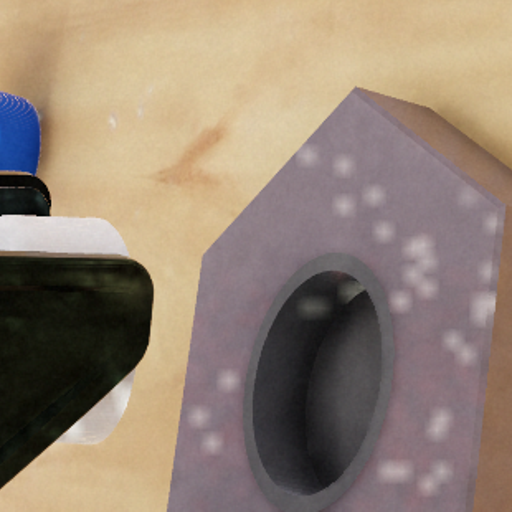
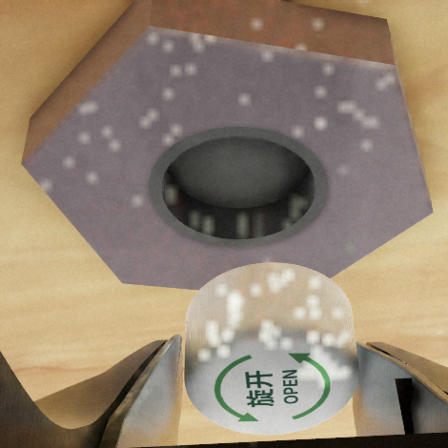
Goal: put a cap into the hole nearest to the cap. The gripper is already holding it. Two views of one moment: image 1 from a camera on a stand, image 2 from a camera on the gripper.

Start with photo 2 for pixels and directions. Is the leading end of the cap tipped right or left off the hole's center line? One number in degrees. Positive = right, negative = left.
0
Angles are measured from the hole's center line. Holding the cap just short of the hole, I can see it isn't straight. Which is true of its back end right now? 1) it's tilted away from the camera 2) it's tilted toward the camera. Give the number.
2
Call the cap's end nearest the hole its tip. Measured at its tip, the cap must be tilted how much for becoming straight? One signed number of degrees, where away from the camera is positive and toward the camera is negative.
-10°
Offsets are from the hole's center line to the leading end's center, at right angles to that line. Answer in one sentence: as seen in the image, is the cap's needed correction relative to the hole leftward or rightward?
Its needed correction is leftward.
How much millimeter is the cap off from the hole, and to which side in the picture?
5.2 mm to the right
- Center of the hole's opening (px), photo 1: (314,382)
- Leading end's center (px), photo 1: (92,330)
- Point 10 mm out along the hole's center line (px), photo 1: (252,368)
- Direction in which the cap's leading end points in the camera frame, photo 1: [0.94, 0.06, 0.35]
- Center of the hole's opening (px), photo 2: (239,191)
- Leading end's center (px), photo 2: (269,322)
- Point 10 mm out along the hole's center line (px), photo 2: (239,229)
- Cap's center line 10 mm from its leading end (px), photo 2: (271,365)
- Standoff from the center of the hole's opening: 32.4 mm
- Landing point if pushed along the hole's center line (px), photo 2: (264,189)
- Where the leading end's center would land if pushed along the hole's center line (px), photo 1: (295,375)
